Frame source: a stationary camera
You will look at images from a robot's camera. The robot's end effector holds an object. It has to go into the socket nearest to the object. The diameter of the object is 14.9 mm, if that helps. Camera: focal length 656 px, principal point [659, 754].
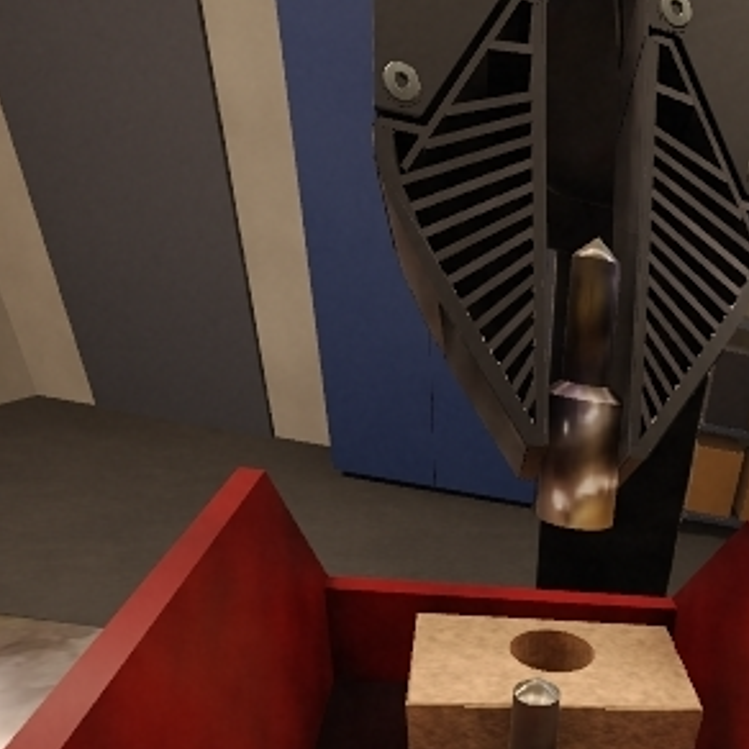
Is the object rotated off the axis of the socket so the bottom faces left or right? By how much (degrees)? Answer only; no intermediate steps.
right, 1 degree
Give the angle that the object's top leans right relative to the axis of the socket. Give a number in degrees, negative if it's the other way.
-1
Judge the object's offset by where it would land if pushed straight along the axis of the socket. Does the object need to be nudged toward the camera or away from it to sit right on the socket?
Toward it
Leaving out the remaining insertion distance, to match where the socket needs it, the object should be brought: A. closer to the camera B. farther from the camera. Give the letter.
A
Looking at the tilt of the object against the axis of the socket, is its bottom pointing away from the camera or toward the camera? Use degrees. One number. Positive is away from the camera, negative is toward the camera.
-6
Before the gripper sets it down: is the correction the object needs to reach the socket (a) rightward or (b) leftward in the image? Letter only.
b
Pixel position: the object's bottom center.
[575, 518]
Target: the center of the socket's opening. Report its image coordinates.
[552, 650]
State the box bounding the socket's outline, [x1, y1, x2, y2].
[509, 629, 594, 673]
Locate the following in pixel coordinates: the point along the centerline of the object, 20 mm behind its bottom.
[584, 406]
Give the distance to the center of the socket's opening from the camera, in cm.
14.6 cm
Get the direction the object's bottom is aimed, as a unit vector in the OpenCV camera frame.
[-0.15, 0.83, 0.53]
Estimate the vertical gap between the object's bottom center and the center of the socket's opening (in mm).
27.4 mm
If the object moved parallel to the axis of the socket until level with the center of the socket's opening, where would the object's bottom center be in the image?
[563, 640]
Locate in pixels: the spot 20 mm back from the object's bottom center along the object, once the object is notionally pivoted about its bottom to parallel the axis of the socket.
[585, 408]
